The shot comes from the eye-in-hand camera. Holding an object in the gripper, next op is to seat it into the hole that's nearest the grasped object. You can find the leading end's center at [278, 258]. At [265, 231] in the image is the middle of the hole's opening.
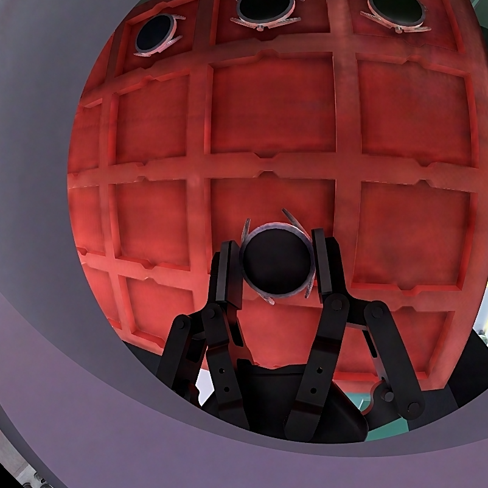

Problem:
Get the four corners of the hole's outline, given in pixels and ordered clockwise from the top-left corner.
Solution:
[203, 171], [337, 171], [328, 292], [207, 279]
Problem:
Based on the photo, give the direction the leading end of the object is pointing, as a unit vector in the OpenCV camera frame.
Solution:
[0.20, -0.14, 0.97]
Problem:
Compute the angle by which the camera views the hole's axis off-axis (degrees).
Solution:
18
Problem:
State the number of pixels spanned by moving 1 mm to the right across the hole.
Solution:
1.4
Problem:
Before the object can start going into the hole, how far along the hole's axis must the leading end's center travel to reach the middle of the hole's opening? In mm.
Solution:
13.8 mm
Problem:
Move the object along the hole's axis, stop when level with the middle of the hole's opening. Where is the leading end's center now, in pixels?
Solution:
[282, 252]
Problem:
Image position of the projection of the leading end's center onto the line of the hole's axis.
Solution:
[260, 235]
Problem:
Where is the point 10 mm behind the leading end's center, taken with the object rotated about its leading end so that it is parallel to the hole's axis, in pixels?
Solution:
[275, 263]
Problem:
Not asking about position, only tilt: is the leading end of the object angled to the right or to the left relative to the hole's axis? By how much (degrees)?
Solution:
3 deg left
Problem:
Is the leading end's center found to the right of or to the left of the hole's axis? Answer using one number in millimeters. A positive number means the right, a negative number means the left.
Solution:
11.9
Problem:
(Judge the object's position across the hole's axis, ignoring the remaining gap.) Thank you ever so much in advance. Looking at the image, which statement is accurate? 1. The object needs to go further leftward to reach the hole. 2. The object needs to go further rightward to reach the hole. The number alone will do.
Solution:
1
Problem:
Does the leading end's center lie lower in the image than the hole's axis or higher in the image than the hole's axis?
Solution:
lower
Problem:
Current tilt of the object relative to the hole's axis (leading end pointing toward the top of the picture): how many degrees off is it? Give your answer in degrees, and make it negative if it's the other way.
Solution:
-3
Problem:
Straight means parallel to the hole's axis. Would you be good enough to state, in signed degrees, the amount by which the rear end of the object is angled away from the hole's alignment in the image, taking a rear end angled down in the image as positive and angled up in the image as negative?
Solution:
-3°
